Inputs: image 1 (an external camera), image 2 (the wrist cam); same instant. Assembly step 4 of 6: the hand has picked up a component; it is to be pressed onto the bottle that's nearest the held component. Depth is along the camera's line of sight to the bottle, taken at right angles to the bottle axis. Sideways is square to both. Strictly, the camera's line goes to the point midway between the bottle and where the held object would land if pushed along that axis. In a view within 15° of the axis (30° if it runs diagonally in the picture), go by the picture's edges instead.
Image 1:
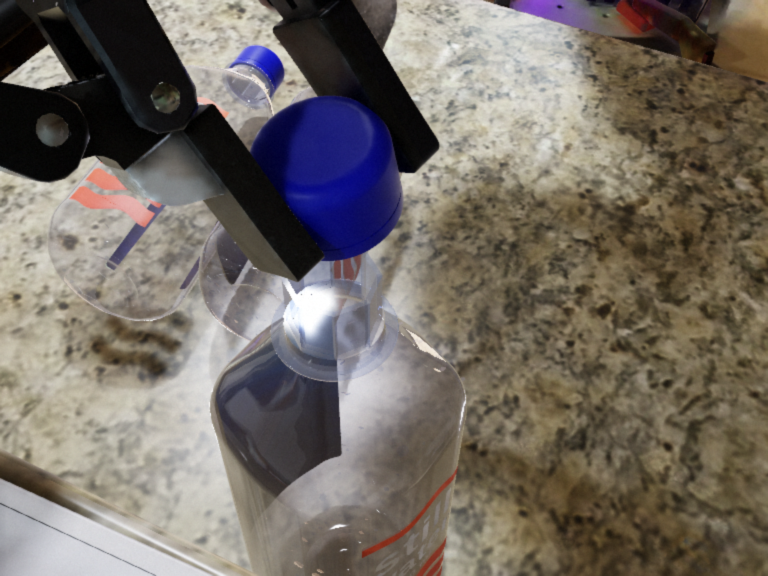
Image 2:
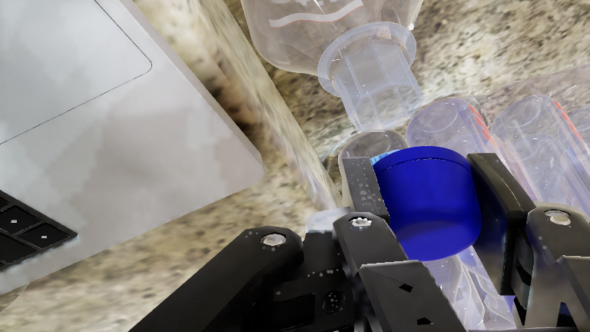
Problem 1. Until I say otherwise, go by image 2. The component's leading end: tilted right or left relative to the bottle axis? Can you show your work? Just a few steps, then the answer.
Leading end at (416, 176)
20 mm back along its center line: (427, 240)
If it were straight, that would be at (443, 238)
The difference has a component of 15.1 px left
At about 3.87 px/mm, that's 15.1 / 3.87 = 3.9 mm
Its back end leans asin(3.9 / 20) = 11° that way, so its leading end points right
=> right
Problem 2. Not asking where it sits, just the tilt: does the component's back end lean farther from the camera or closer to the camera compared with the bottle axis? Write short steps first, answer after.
If it were straight, the component would be seen about 62° from end-on
It's seen about 57° from end-on
Its back end leans 62 - 57 = 5° closer to the camera, so its leading end points farther from the camera
=> closer
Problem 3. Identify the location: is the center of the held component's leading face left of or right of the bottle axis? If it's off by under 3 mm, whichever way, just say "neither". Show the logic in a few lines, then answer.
Leading end at (416, 176), bottle at (386, 108)
Gap along the axis ≈ 24.4 mm
Pushed straight on, it lands at (388, 111)
Its miss has a component of 0.2 px right
Scale that way ≈ 3.36 px/mm
Offset = 0.2 / 3.36 = 0.1 mm
=> neither
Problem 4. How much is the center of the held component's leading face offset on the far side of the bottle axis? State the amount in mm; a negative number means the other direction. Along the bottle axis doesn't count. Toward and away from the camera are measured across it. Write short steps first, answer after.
Image 2: leading end at (416, 176), bottle at (386, 108)
Image 1: leading end at (336, 205), bottle at (332, 277)
Let g be the gap along the axis, d the offset away from image 2's camera, and s the offset to the right in image 2
s ≈ 0.1 mm
In image 2 it looks 21.0 mm out along the axis: 0.81 g + 0.58 d = 21.0
In image 1 it looks 1.8 mm across the axis (right is positive): 0.89 d + 0.46 s = 1.8
Solving: g = 24.5 mm, d = 2.0 mm
=> 2.0
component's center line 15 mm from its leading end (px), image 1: (321, 160)
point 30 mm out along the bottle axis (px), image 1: (327, 184)
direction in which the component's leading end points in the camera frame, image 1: [0.15, 0.53, 0.84]
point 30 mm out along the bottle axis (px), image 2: (422, 190)
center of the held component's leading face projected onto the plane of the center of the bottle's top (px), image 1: (339, 279)
